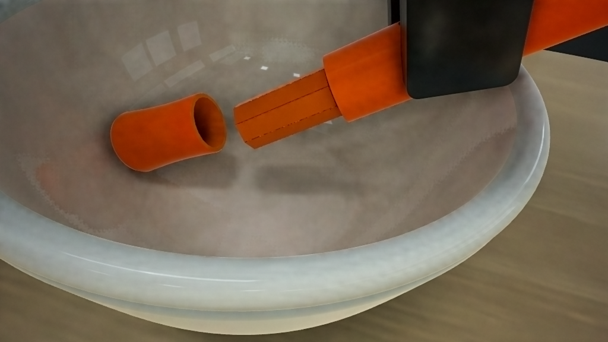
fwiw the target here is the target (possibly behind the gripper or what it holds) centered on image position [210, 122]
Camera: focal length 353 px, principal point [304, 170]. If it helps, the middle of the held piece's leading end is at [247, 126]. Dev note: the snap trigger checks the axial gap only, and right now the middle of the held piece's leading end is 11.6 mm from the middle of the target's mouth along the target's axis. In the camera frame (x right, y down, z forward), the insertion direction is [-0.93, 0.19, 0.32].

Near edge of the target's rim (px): [195, 125]
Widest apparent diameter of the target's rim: 52 px
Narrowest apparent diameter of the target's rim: 27 px
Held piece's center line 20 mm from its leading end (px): [312, 99]
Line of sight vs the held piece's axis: 66°
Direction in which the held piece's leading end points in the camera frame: [-0.90, 0.31, 0.31]
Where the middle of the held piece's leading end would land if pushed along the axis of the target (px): [212, 135]
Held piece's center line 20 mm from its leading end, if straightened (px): [314, 108]
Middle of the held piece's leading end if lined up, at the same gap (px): [245, 113]
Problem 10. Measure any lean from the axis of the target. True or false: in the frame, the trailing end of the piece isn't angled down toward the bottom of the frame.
True
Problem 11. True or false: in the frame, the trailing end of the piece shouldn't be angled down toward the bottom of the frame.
False
